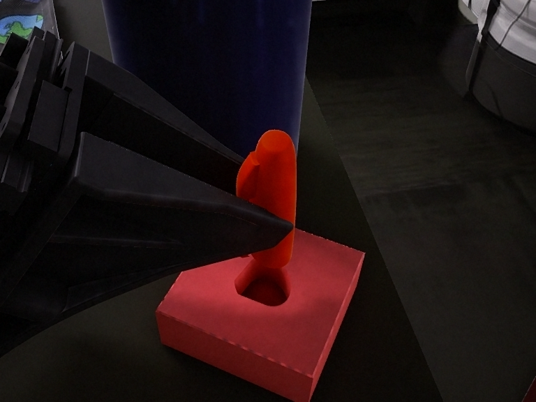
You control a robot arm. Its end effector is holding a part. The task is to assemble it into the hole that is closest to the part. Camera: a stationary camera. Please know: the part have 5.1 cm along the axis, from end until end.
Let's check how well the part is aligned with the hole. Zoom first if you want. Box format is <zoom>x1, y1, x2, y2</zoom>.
<zoom>110, 70, 420, 380</zoom>
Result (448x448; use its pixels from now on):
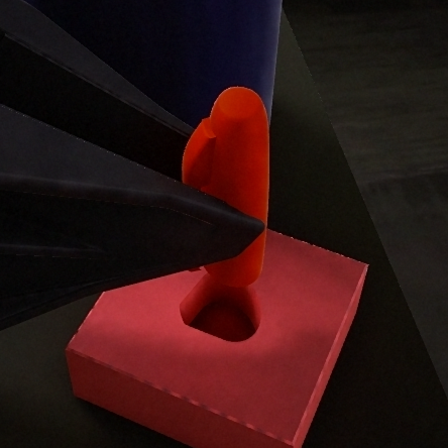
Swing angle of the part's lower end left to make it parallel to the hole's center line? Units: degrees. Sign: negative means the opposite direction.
-1
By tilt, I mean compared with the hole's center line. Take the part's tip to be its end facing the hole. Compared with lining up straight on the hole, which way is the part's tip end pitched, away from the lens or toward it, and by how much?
Toward the lens, 5°
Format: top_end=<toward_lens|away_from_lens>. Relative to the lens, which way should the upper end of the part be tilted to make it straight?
top_end=toward_lens
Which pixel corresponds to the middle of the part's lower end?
(226, 256)
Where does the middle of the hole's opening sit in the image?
(224, 305)
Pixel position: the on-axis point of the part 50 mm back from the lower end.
(236, 103)
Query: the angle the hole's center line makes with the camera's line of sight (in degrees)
35 degrees
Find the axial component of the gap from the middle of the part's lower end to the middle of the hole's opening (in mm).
23 mm
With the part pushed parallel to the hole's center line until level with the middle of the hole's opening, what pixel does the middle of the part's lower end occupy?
(223, 305)
